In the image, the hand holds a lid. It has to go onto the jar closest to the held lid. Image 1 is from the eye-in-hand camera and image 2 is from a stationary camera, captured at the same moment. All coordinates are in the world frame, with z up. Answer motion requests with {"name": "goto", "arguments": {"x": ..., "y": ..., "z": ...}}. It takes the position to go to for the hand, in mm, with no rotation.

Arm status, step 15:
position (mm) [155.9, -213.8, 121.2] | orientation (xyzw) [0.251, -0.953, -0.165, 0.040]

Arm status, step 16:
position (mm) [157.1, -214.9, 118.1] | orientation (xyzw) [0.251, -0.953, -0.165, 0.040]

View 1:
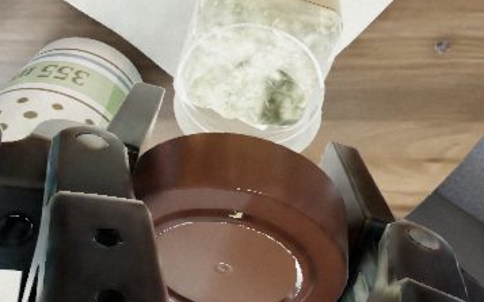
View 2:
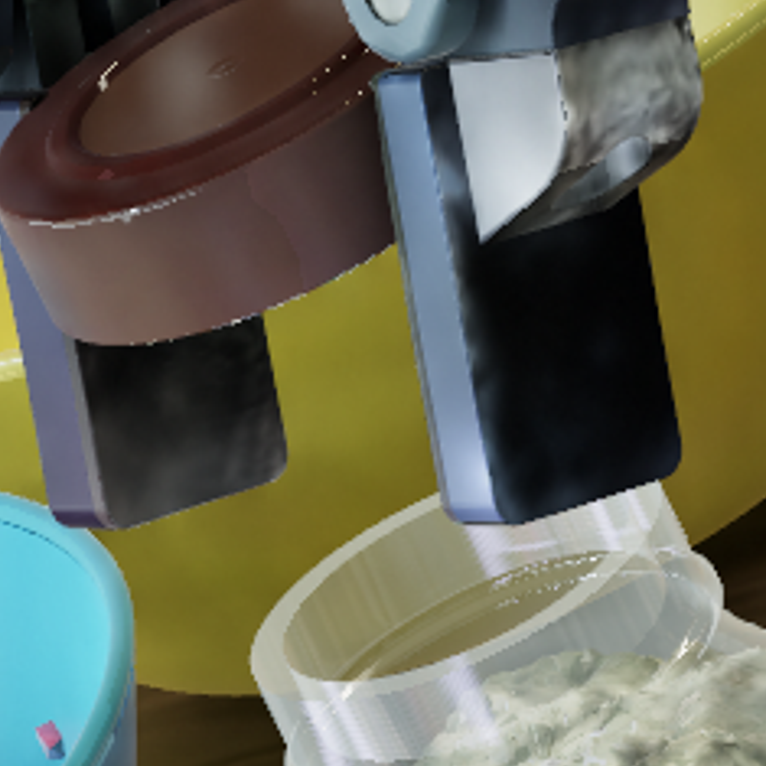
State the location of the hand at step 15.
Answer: [155.9, -213.8, 121.2]

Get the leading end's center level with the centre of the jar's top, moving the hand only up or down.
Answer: {"name": "goto", "arguments": {"x": 157.1, "y": -214.9, "z": 82.0}}

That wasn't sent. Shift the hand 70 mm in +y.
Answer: {"name": "goto", "arguments": {"x": 157.1, "y": -144.9, "z": 118.1}}
